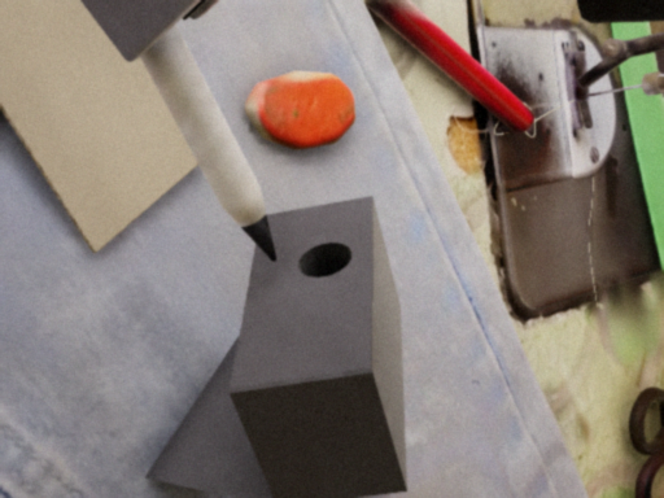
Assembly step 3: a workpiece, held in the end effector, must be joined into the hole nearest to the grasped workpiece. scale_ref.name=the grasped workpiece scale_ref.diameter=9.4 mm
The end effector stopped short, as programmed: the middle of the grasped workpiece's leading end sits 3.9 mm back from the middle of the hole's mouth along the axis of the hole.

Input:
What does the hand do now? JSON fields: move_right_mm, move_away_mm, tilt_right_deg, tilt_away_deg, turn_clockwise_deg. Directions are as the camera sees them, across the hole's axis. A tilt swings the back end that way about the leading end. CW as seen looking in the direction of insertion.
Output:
{"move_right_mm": 10.9, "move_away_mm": 0.5, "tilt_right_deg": 9, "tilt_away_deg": -10, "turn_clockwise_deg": 0}
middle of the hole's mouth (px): (324, 259)
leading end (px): (275, 262)
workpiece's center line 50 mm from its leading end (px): (169, 63)
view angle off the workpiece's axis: 66 deg
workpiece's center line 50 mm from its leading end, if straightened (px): (207, 62)
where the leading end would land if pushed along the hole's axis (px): (280, 275)
